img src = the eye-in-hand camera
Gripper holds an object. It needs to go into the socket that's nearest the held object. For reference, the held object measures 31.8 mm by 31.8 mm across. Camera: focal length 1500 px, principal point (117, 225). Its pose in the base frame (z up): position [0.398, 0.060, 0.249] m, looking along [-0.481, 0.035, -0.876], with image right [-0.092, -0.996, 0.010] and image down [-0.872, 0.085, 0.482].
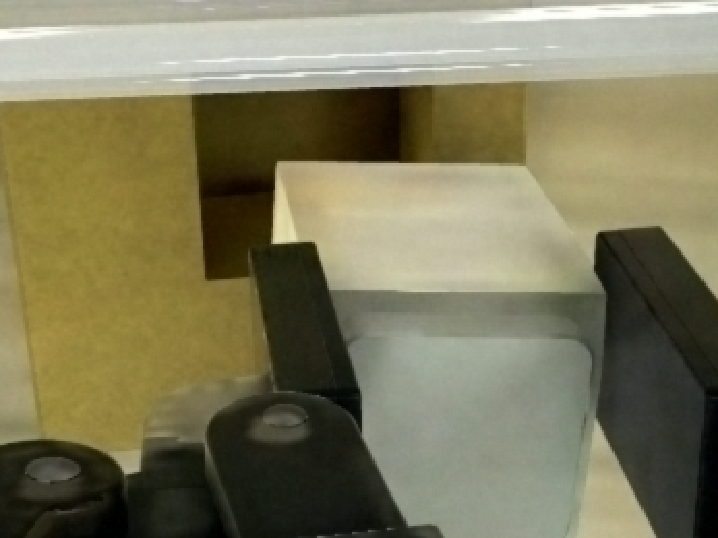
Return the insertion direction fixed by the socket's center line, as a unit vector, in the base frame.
[0.00, 0.00, -1.00]
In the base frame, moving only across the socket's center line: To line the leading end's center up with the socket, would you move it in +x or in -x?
+x
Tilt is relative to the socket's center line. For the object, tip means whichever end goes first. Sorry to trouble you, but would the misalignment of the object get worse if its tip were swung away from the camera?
Yes
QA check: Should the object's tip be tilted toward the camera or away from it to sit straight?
The tip should be tilted 6° toward the camera.
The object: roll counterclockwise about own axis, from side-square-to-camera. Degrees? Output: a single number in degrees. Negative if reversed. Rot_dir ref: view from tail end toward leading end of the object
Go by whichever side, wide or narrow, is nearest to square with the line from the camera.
-23
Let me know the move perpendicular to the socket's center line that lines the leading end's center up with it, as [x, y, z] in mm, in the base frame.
[7.0, 7.5, 0.0]
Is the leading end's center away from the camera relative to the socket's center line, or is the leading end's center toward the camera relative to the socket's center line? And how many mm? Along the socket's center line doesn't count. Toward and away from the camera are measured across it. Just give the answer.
away, 9 mm
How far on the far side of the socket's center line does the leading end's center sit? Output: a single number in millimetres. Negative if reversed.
9
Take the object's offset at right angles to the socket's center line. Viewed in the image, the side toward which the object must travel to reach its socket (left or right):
Left
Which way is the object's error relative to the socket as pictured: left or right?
Right
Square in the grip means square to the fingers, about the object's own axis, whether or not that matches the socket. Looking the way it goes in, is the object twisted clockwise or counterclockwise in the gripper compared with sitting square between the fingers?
It's twisted clockwise in the gripper.
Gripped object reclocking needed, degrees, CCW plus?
+5°
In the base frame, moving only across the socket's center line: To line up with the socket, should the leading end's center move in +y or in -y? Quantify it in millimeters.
+y, 8 mm
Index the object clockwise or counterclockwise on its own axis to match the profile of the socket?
counterclockwise
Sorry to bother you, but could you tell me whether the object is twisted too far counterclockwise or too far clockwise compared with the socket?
Clockwise
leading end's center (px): (390, 275)
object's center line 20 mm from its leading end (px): (417, 345)
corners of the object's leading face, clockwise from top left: (276, 160), (525, 163), (498, 383), (264, 380)
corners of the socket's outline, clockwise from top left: (189, 73), (433, 51), (431, 262), (205, 281)
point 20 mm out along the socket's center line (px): (334, 241)
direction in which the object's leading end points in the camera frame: [0.01, -0.39, 0.92]
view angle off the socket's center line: 28 degrees
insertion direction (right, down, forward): [-0.01, -0.48, 0.88]
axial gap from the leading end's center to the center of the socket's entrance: 18 mm
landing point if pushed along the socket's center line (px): (369, 210)
